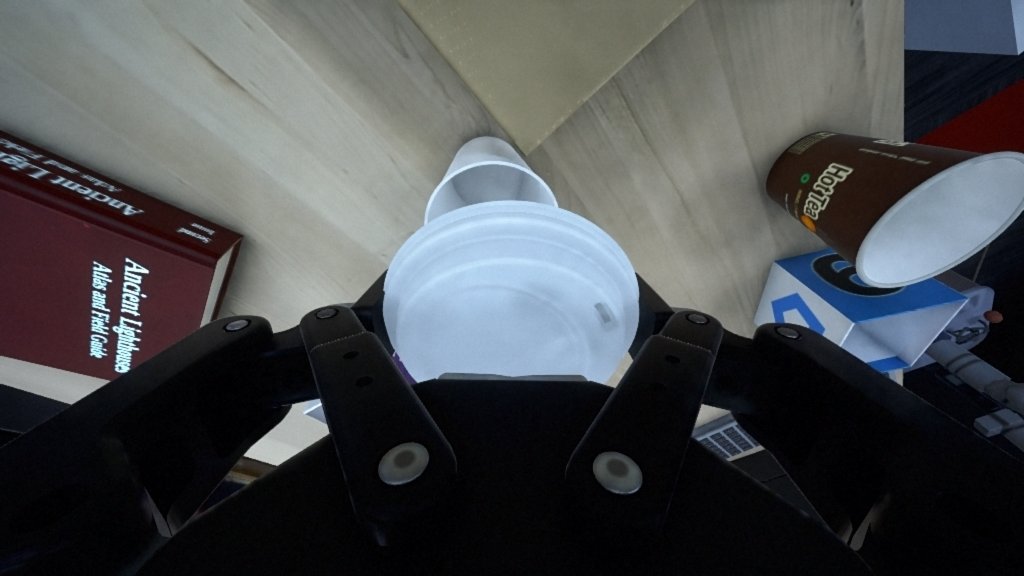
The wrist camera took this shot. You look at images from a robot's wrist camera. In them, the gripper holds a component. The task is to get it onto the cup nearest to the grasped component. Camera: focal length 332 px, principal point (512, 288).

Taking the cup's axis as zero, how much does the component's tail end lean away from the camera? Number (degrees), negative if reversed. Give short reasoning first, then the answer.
If it were straight, the component would be seen about 44° from end-on
It's seen about 43° from end-on
Its tail end leans 44 - 43 = 1° nearer to the camera, so its leading end points further from the camera
Final answer: -1
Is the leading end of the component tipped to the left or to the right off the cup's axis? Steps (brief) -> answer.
Leading end at (511, 319)
10 mm back along its center line: (510, 341)
If it were straight, that would be at (513, 341)
The difference has a component of 3.2 px to the left
At about 3.23 px/mm, that's 3.2 / 3.23 = 1.0 mm
Its tail end leans asin(1.0 / 10) = 6° that way, so its leading end points to the right
Final answer: right
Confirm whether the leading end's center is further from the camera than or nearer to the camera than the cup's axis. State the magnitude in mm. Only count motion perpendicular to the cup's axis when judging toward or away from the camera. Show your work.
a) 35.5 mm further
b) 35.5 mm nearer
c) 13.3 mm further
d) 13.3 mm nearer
Leading end at (511, 319), cup at (493, 229)
Gap along the axis ≈ 88.3 mm
Pushed straight on, it lands at (496, 207)
Its miss has a component of 21.9 px nearer to the camera
Scale that way ≈ 1.65 px/mm
Offset = 21.9 / 1.65 = 13.3 mm
Final answer: d
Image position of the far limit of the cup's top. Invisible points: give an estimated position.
(500, 283)
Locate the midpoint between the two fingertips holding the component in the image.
(511, 283)
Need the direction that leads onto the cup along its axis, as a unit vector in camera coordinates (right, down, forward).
[-0.09, -0.61, 0.79]
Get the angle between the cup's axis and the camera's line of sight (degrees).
28
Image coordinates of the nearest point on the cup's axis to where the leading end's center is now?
(505, 346)
